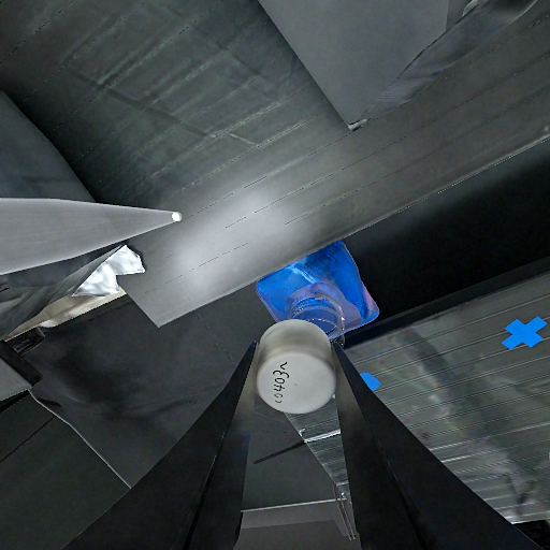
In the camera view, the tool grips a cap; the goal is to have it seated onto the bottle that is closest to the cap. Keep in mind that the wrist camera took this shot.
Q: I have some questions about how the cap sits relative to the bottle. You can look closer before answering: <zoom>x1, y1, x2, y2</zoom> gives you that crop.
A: <zoom>230, 290, 380, 440</zoom>
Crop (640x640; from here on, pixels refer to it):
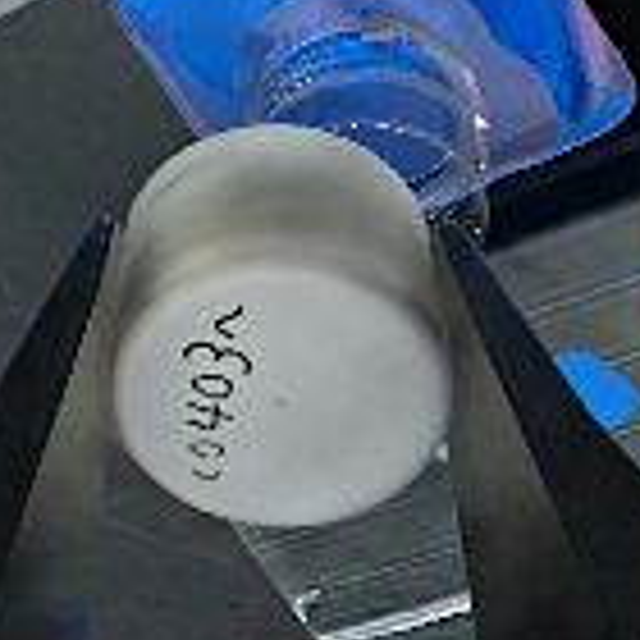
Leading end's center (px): (275, 257)
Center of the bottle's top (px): (363, 225)
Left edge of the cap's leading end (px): (123, 257)
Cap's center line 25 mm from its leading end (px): (280, 399)
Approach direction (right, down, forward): [0.11, -0.38, 0.92]
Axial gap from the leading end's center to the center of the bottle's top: 6.9 mm
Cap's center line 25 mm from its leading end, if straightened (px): (267, 404)
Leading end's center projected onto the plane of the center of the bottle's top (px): (277, 224)
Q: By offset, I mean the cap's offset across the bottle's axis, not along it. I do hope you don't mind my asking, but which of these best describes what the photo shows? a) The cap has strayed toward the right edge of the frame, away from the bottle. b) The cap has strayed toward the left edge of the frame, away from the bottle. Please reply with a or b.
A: b
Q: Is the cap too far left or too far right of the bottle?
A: left
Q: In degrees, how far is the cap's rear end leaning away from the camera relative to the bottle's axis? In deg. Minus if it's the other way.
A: -1.7
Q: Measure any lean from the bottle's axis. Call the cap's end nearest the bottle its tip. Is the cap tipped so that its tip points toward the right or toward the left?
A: Its tip points toward the left.
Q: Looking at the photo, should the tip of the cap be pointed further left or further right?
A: It should be pointed further right.
